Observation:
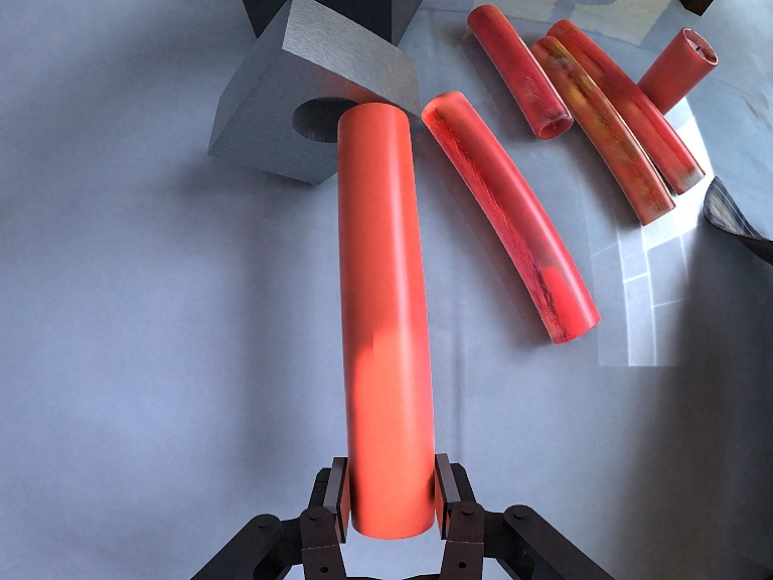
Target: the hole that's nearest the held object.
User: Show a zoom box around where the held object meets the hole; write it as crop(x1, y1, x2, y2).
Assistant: crop(170, 50, 520, 400)
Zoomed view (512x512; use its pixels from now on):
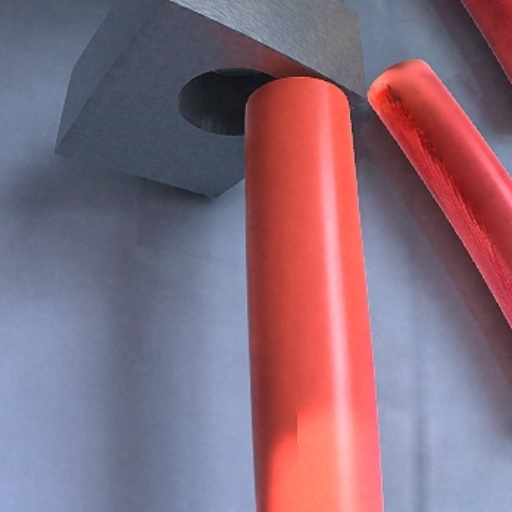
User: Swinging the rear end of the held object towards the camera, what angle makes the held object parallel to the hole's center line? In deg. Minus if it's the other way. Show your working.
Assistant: Leading end at (297, 107)
50 mm back along its center line: (301, 228)
If it were straight, that would be at (300, 228)
The difference has a component of 0.3 px closer to the camera
At about 1.24 px/mm, that's 0.3 / 1.24 = 0.2 mm
Its rear end leans asin(0.2 / 50) = 0° that way
Final answer: 0
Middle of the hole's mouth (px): (234, 104)
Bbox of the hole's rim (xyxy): [177, 68, 291, 135]
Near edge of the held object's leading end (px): (300, 74)
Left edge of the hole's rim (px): (177, 106)
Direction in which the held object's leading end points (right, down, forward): [-0.04, -0.98, 0.19]
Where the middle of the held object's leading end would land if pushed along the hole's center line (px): (297, 101)
